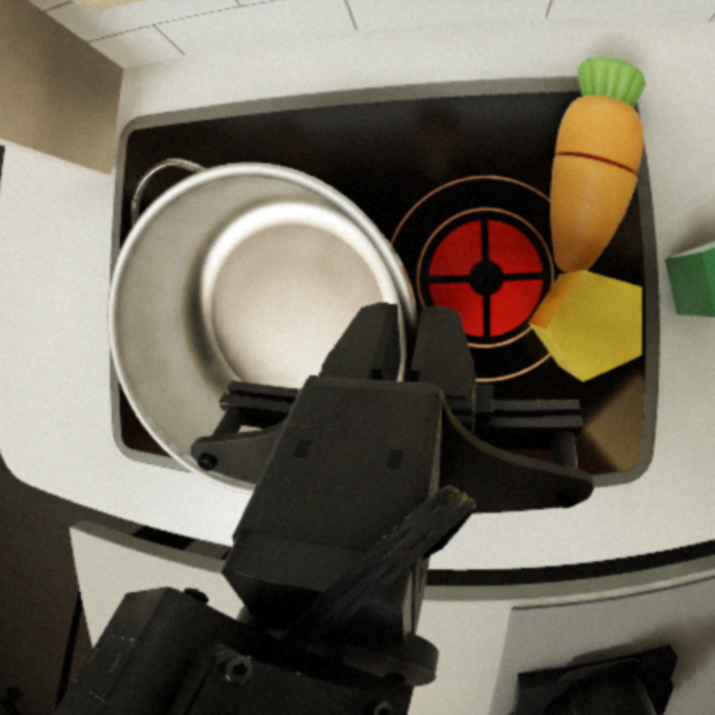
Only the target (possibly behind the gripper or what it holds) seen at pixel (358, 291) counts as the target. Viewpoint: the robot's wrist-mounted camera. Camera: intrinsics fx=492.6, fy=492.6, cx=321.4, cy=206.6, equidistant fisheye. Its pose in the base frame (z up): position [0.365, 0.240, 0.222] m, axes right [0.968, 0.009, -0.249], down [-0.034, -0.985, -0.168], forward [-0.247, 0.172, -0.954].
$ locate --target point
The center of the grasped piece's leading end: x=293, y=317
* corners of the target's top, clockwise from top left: x=127, y=130, x=622, y=88, x=639, y=469, x=121, y=447
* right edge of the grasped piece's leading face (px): x=404, y=319
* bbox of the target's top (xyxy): [121, 88, 639, 469]
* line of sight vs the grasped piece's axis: 23°
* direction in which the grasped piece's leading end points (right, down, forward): [0.30, 0.06, 0.95]
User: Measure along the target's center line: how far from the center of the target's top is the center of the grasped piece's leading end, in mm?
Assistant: Can't tell exactly when looking along the axis: probably 0 to 22 mm. A side view would settle it.
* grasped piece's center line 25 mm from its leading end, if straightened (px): x=273, y=320
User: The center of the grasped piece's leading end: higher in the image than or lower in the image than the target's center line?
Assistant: lower
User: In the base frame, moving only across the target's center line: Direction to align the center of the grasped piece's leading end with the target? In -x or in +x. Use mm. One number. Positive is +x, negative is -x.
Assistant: +27
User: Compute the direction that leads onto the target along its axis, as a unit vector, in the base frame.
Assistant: [0.00, 0.00, -1.00]
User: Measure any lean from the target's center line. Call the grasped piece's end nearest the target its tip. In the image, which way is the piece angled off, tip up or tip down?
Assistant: Tip up
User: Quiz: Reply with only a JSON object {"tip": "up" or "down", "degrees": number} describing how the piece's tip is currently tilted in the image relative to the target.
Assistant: {"tip": "up", "degrees": 6}
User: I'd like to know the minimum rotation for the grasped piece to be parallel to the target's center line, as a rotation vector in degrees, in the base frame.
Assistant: [-6, 3, 0]
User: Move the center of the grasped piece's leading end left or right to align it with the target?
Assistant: right
